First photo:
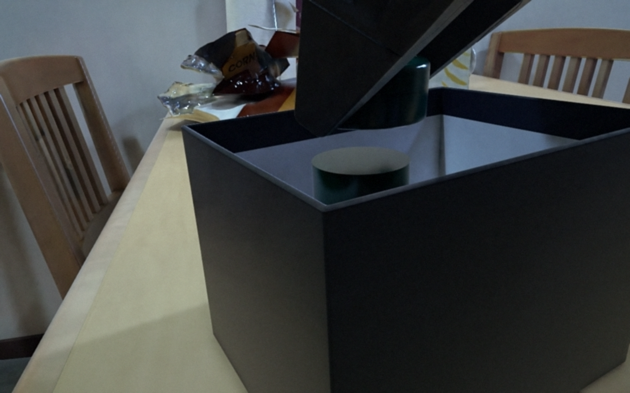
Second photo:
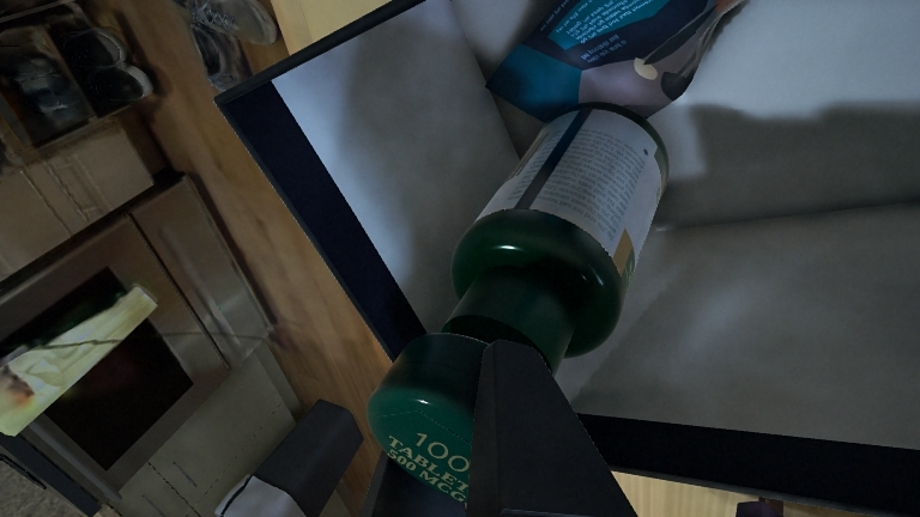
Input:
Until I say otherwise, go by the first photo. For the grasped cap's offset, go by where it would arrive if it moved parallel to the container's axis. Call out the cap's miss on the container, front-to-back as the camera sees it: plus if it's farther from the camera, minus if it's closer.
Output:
+4 mm
